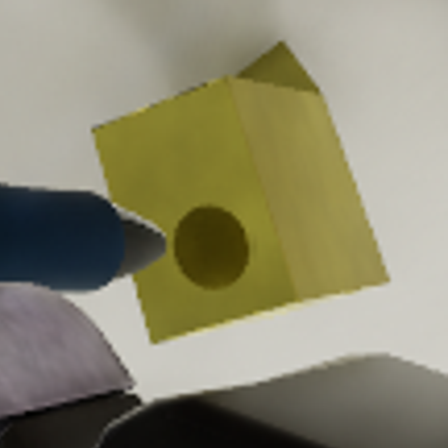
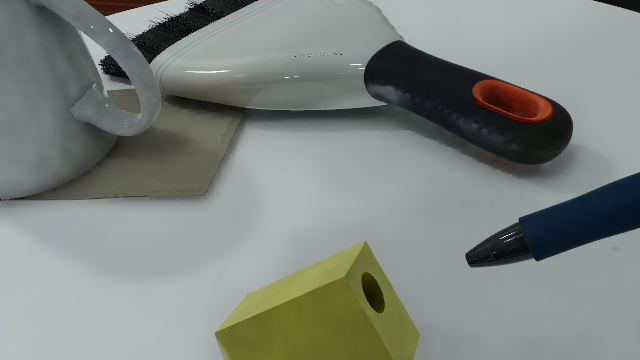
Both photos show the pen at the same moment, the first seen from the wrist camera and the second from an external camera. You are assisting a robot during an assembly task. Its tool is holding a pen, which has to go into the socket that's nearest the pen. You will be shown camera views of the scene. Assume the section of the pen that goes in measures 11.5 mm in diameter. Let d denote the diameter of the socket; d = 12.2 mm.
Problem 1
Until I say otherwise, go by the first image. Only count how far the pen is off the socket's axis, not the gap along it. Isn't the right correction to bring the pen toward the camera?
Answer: No
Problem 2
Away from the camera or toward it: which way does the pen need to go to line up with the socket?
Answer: away
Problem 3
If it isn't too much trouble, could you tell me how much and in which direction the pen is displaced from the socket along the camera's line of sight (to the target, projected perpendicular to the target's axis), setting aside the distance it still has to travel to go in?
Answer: 5.9 mm toward the camera
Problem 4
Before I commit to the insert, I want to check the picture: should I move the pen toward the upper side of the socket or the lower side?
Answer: Move it toward the lower side in the picture.
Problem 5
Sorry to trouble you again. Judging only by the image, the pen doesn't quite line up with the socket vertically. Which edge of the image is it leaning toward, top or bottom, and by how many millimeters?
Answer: Top, 1.0 mm
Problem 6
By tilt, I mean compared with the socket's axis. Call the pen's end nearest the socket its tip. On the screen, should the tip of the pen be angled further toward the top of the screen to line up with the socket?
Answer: Yes
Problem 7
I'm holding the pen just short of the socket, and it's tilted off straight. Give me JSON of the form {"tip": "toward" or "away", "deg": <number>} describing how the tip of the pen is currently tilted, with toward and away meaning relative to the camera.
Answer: {"tip": "toward", "deg": 4}
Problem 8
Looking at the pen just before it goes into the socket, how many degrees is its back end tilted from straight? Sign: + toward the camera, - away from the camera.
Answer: -4°
